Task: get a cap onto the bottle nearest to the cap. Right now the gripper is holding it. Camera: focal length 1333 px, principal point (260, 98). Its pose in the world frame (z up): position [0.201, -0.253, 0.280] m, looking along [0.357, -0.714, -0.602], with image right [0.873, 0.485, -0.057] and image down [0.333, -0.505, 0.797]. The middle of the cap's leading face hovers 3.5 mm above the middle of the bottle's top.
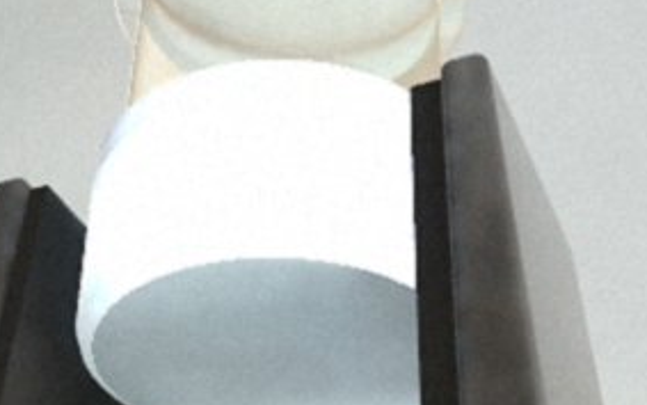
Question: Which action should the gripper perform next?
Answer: Tilt the cap's tail end 3.5° to the far side, pivoting on its leading end. Then guide it straight on.
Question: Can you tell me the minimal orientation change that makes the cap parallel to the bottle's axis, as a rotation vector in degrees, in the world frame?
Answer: [4, 0, 0]
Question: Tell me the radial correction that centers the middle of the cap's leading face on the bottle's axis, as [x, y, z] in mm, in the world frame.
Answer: [-0.2, 0.0, 0.0]
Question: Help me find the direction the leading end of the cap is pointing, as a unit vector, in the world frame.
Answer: [0.00, -0.07, -1.00]
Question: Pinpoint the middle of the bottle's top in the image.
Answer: (281, 154)
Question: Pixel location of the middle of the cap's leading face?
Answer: (281, 182)
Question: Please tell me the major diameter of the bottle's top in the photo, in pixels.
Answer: 320 px
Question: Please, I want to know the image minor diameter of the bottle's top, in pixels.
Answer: 182 px
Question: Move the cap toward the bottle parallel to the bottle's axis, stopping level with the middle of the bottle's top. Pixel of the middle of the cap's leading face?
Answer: (283, 154)
